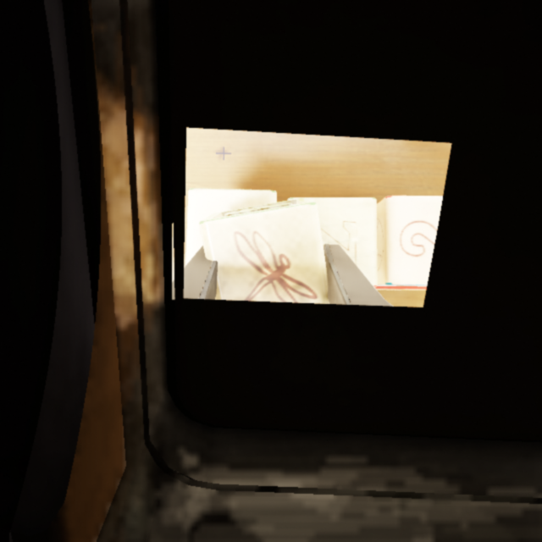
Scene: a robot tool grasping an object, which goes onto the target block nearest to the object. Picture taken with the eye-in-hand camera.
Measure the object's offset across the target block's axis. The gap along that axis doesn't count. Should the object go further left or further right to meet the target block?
left
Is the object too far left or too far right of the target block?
right
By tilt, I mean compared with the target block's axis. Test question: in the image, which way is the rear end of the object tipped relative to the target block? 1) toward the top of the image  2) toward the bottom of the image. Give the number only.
2
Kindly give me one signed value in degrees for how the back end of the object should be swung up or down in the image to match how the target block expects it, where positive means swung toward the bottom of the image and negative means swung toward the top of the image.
-14°
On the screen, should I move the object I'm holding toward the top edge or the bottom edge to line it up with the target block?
top
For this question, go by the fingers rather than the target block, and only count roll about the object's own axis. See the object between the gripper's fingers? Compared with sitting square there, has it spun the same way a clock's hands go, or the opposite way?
It has spun the opposite way to a clock's hands, by 12°.
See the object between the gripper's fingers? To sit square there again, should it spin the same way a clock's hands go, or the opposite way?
It should spin the same way as a clock's hands, by 12°.
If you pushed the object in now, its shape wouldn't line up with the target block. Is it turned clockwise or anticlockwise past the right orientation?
It's turned anticlockwise past it.
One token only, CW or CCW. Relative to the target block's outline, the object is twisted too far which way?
CCW
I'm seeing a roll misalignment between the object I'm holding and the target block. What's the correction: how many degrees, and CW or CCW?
11° CW
